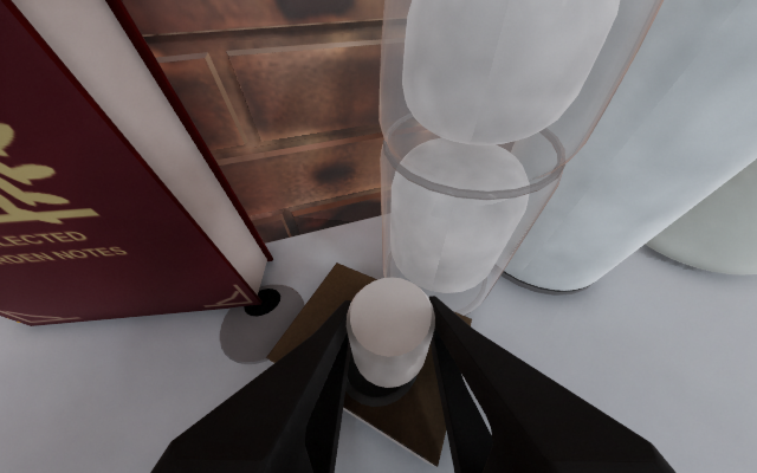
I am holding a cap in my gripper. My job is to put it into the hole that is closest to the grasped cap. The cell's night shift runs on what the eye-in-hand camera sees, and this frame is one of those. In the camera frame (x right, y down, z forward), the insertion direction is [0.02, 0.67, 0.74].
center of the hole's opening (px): x=378, y=352
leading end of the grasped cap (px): x=389, y=342
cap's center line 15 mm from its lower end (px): x=390, y=328
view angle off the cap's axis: 22 degrees
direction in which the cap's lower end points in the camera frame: [0.02, 0.72, 0.69]
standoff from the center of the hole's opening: 0.96 cm
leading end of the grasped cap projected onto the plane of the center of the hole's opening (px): x=389, y=348
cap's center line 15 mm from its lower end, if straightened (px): x=390, y=331
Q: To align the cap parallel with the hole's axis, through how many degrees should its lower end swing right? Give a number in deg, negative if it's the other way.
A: 0
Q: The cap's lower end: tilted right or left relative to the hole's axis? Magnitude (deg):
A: 0 degrees
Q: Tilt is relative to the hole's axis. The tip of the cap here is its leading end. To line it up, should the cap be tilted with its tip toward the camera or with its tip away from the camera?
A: Tilt it 4° with its tip away from the camera.
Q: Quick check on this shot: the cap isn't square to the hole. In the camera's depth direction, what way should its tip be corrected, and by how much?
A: Away from the camera, 4°
